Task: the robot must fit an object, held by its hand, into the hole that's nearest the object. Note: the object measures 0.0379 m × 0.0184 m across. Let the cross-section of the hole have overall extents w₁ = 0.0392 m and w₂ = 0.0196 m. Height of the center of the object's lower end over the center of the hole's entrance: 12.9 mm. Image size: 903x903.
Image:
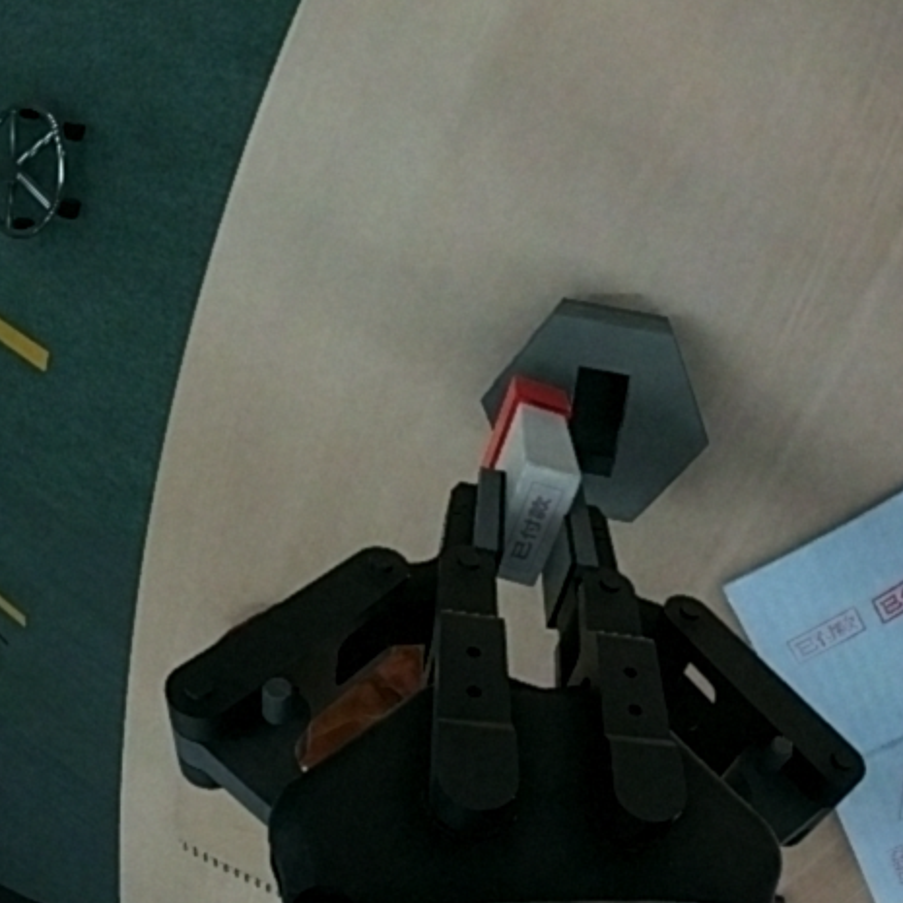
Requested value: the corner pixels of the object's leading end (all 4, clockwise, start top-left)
(514, 374), (565, 391), (527, 488), (477, 472)
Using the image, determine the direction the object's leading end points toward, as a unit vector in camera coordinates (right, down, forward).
[0.00, -0.27, 0.96]
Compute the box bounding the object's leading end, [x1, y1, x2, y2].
[477, 374, 565, 488]
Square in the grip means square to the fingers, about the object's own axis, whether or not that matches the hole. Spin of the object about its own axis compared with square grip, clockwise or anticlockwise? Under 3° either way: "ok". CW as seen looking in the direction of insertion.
Clockwise
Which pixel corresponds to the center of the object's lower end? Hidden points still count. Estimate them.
(520, 433)
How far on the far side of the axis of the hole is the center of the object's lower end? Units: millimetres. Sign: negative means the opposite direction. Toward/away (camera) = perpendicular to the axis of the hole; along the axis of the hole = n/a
+7
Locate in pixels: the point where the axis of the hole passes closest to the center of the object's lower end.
(593, 435)
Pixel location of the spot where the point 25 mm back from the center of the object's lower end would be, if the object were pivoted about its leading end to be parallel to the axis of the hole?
(508, 459)
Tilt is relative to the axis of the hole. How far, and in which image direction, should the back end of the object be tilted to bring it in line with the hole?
11° to the left
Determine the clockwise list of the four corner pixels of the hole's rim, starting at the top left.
(577, 365), (633, 375), (611, 478), (558, 468)
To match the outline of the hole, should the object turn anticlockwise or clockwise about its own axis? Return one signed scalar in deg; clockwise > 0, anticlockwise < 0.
-11
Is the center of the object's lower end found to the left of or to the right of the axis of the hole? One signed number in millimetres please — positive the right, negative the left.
-24
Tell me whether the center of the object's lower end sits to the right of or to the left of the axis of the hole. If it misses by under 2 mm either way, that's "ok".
Left
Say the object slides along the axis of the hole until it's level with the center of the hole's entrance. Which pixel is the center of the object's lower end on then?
(526, 421)
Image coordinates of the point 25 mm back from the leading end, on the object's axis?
(523, 462)
